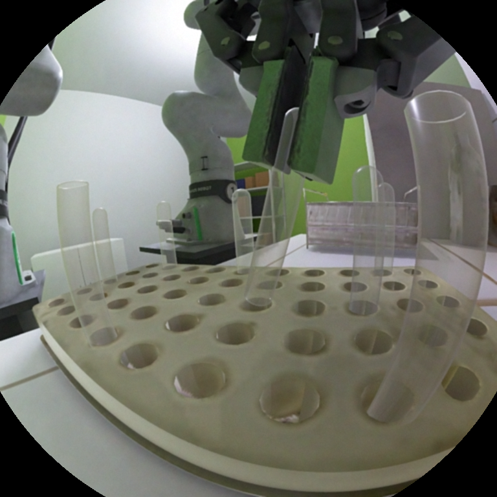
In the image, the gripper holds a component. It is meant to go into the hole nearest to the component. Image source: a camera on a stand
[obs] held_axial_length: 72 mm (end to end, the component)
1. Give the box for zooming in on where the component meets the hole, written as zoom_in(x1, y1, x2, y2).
zoom_in(220, 190, 360, 330)
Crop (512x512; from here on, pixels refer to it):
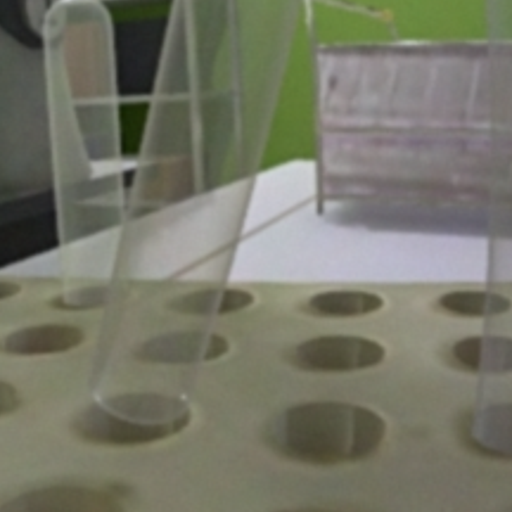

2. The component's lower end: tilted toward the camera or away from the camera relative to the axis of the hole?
Away

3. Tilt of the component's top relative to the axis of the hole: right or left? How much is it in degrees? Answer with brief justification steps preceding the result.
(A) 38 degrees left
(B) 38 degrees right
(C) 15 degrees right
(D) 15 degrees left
Lower end at (138, 394)
30 mm back along its center line: (206, 129)
If it were straight, that would be at (121, 116)
The difference has a component of 81.9 px right
At about 10.33 px/mm, that's 81.9 / 10.33 = 7.9 mm
Its top leans asin(7.9 / 30) = 15° that way, so its lower end points left
Answer: C

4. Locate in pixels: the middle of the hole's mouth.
(136, 416)

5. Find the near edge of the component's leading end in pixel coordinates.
(137, 425)

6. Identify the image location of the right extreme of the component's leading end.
(188, 402)

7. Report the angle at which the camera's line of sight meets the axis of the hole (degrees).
64 degrees

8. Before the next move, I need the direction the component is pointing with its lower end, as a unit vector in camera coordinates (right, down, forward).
[-0.20, 0.92, 0.34]

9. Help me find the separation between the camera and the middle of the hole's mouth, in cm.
8.1 cm

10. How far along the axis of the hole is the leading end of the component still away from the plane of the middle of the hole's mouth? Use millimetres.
2.7 mm

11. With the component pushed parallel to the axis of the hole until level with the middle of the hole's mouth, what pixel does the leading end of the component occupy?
(139, 416)

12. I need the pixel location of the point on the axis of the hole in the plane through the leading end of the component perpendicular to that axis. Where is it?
(135, 394)
